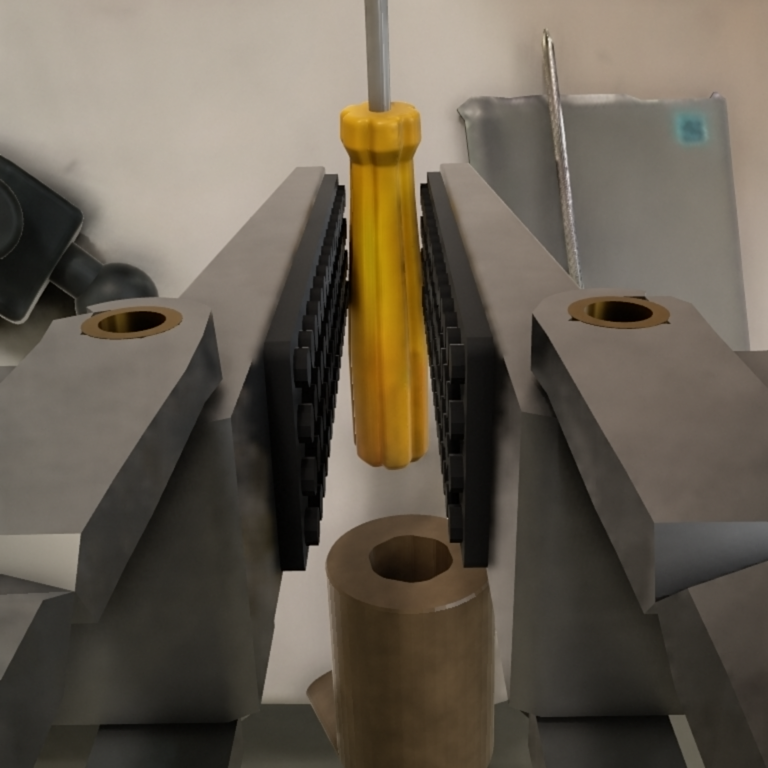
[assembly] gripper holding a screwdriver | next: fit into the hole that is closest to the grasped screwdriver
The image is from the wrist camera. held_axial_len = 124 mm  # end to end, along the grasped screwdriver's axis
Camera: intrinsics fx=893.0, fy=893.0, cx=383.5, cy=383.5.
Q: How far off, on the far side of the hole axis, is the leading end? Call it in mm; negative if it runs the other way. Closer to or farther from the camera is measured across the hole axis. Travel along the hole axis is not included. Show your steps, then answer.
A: Leading end at (391, 453), hole at (410, 557)
Gap along the axis ≈ 21.1 mm
Pushed straight in, it lands at (394, 558)
Its miss has a component of 0.6 px towards the camera
Scale that way ≈ 3.15 px/mm
Offset = 0.6 / 3.15 = 0.2 mm
Final answer: -0.2
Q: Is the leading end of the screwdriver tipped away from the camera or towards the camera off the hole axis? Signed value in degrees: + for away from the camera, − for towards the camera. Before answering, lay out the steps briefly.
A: If it were straight, the screwdriver would be seen about 63° from end-on
It's seen about 53° from end-on
Its rear end leans 63 - 53 = 10° towards the camera, so its leading end points away from the camera
Final answer: 10
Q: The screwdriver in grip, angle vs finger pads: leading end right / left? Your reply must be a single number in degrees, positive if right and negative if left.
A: 1
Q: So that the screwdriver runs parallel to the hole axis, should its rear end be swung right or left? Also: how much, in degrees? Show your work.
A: Leading end at (391, 453)
50 mm back along its center line: (380, 167)
If it were straight, that would be at (381, 153)
The difference has a component of 0.3 px left
At about 6.92 px/mm, that's 0.3 / 6.92 = 0.0 mm
Its rear end leans asin(0.0 / 50) = 0° that way
Final answer: 0°
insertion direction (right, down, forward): [0.03, 0.92, 0.38]
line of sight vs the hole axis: 56°
